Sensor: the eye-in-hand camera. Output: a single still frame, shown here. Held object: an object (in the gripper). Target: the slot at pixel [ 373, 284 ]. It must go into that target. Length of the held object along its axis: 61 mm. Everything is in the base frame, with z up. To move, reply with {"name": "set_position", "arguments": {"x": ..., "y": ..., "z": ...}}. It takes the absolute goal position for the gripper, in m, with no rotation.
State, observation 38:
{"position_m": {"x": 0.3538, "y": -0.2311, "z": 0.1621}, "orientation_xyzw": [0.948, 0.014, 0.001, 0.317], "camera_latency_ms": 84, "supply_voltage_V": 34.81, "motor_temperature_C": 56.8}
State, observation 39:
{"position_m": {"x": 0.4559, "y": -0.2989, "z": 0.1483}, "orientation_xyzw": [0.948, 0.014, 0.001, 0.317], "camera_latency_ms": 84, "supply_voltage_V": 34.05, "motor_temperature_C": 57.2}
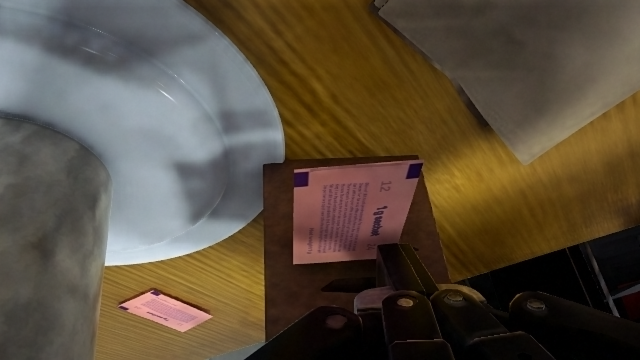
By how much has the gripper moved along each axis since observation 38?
{"x": 0.1021, "y": -0.0678, "z": -0.0138}
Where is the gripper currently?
{"x": 0.4559, "y": -0.2989, "z": 0.1483}
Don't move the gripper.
{"name": "set_position", "arguments": {"x": 0.4559, "y": -0.2989, "z": 0.1483}}
